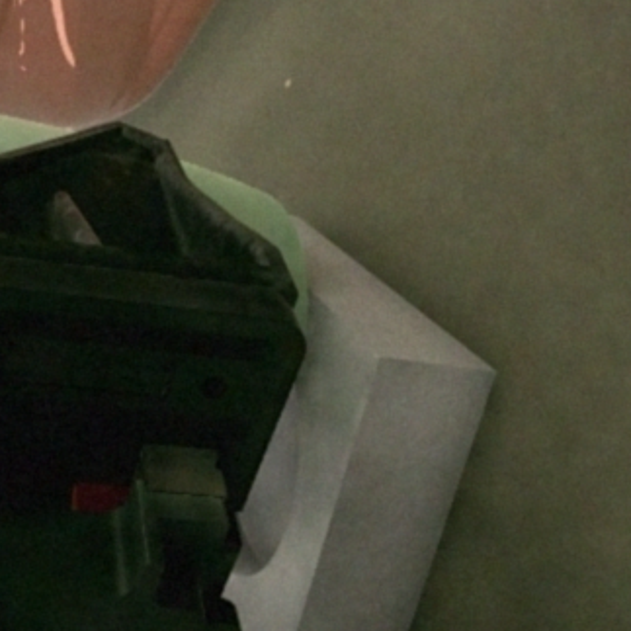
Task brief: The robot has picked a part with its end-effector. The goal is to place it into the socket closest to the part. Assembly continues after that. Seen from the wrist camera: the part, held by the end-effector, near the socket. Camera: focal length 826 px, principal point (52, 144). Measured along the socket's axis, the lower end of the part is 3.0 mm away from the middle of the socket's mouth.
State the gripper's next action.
Tilt the part's rear end 3° toward the top of the picture and 4° to the far side, pivoting on its leading end. Move the part 31.5 mm toward the bottom of the picture and 8.3 mm to the far side. Then guide it straight in.
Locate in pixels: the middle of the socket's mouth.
(238, 435)
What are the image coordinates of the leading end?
(249, 303)
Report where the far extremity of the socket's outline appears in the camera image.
(192, 421)
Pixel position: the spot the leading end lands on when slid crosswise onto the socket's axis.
(227, 434)
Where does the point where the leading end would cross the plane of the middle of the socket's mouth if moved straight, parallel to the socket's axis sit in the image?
(260, 305)
